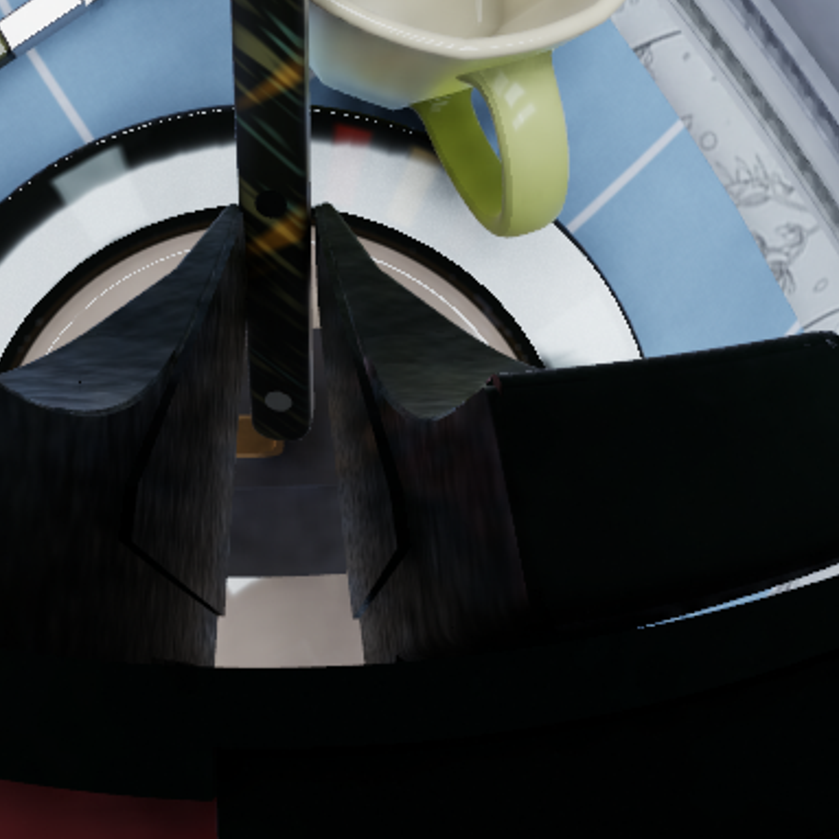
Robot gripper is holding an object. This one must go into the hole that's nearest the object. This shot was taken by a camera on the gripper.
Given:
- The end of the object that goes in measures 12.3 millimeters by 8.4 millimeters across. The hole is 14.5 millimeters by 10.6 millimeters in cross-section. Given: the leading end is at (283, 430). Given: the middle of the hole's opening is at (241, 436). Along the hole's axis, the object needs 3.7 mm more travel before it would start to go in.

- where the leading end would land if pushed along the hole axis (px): (283, 441)
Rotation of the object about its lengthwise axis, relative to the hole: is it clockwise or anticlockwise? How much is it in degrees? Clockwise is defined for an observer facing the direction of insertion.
10° clockwise
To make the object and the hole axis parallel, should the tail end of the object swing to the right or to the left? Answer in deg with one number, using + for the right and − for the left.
1
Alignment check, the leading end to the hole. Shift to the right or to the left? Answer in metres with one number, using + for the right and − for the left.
-0.0090
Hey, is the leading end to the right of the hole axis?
yes
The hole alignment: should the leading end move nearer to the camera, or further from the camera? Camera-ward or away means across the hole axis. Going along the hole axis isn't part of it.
further
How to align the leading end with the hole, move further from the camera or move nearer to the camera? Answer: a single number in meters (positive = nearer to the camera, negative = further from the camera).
-0.0023
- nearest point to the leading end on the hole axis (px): (240, 424)
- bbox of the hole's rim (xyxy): [206, 418, 275, 453]
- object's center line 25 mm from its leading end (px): (279, 342)
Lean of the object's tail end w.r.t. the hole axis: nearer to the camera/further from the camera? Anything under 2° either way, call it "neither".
neither
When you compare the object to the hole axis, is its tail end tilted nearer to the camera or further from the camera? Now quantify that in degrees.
1° nearer
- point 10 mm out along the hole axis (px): (239, 403)
